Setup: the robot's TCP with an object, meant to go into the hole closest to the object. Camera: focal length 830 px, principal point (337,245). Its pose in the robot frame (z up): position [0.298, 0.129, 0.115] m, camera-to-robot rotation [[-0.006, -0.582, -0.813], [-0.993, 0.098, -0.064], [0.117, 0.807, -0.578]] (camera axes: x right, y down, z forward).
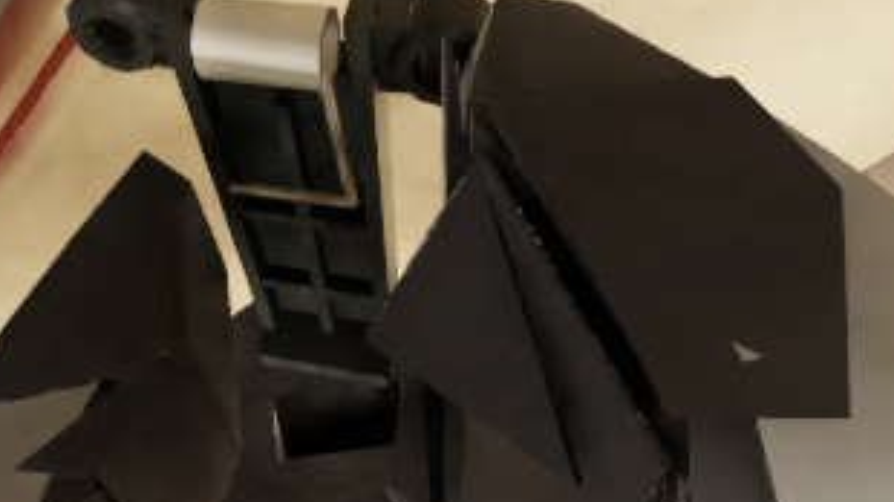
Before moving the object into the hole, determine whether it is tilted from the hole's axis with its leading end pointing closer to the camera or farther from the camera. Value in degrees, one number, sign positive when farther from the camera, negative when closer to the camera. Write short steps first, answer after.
If it were straight, the object would be seen about 28° from end-on
It's seen about 28° from end-on
Its rear end leans 28 - 28 = 0°
Final answer: 0

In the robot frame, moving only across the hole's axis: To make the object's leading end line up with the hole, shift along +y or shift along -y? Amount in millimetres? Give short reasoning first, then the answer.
Move right ≈ 0.7 mm, along [0.02, -1.00, 0.06]
Move farther from the camera ≈ -3.4 mm, along [0.00, -0.06, -1.00]
y: 0.7 × -1.0 + -3.4 × -0.06 = -0.5 mm
Final answer: 0.5 mm -y

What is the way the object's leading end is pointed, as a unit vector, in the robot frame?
[-1.00, -0.09, -0.02]

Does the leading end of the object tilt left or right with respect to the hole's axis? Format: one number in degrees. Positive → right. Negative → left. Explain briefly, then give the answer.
Leading end at (331,348)
30 mm back along its center line: (296,185)
If it were straight, that would be at (319,178)
The difference has a component of 23.1 px left
At about 11.91 px/mm, that's 23.1 / 11.91 = 1.9 mm
Its rear end leans asin(1.9 / 30) = 4° that way, so its leading end points right
Final answer: 4

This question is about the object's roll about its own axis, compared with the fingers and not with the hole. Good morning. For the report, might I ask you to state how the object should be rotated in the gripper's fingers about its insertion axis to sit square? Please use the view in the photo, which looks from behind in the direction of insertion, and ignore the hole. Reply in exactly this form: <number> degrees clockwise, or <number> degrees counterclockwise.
15 degrees counterclockwise

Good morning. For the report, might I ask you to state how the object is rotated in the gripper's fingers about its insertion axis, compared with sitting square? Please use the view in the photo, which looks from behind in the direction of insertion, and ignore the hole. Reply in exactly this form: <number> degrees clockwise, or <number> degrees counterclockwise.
15 degrees clockwise

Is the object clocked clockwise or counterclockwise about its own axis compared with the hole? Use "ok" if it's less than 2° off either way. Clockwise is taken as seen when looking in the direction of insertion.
Clockwise

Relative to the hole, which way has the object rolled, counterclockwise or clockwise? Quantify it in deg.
21° clockwise

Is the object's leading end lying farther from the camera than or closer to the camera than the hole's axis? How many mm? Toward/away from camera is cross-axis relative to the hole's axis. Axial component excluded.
3.4 mm farther

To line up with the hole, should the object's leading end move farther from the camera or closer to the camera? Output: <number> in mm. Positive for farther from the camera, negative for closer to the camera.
-3.4
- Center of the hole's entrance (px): (341,418)
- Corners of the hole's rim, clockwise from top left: (272,395), (402,378), (414,441), (277,460)
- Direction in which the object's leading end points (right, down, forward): [0.09, 0.56, 0.82]
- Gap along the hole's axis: 11.8 mm
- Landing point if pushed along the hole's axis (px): (334,393)
